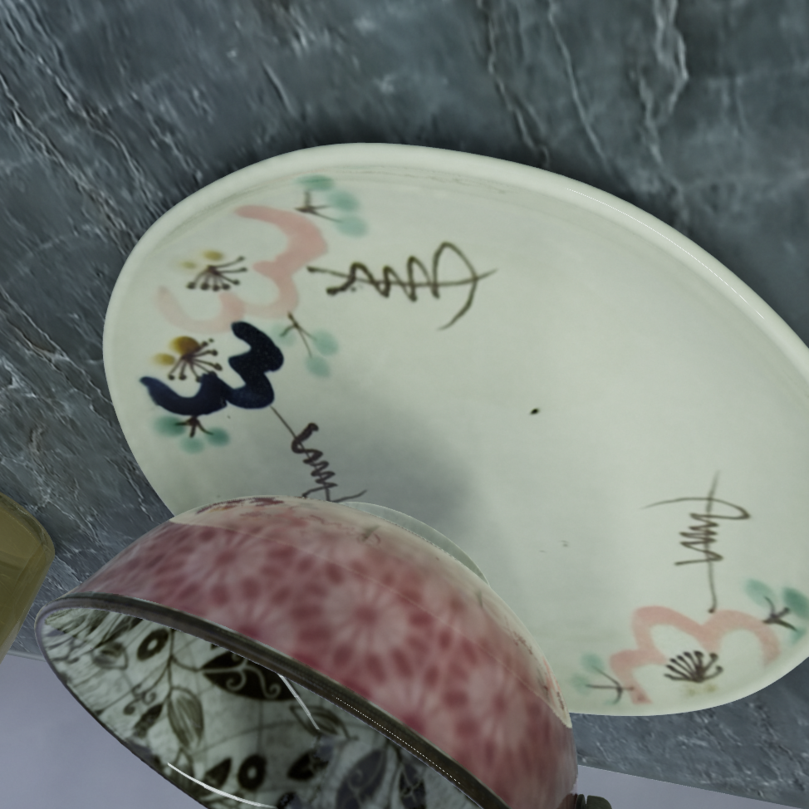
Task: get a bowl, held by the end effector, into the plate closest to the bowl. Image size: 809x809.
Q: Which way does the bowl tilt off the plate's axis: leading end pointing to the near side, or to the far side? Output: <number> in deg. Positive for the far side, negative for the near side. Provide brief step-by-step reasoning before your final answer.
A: If it were straight, the bowl would be seen about 58° from end-on
It's seen about 62° from end-on
Its back end leans 62 - 58 = 4° to the far side, so its leading end points to the near side
Answer: -4

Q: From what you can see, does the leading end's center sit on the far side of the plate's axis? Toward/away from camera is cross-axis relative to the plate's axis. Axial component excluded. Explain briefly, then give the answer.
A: Leading end at [401, 567], plate at [439, 502]
Gap along the axis ≈ 28.0 mm
Pushed straight in, it lands at [438, 480]
Its miss has a component of 19.7 px to the near side
Scale that way ≈ 2.36 px/mm
Offset = 19.7 / 2.36 = 8.3 mm
Answer: No

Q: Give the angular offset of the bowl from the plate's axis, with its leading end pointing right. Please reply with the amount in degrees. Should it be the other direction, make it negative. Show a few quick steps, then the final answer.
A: Leading end at [401, 567]
50 mm back along its center line: [296, 761]
If it were straight, that would be at [318, 766]
The difference has a component of 21.9 px left
At about 5.02 px/mm, that's 21.9 / 5.02 = 4.4 mm
Its back end leans asin(4.4 / 50) = 5° that way, so its leading end points right
Answer: 5

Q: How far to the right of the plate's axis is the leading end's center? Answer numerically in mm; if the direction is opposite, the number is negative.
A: -2.5
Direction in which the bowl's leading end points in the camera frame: [0.43, -0.69, 0.58]
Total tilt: 6°
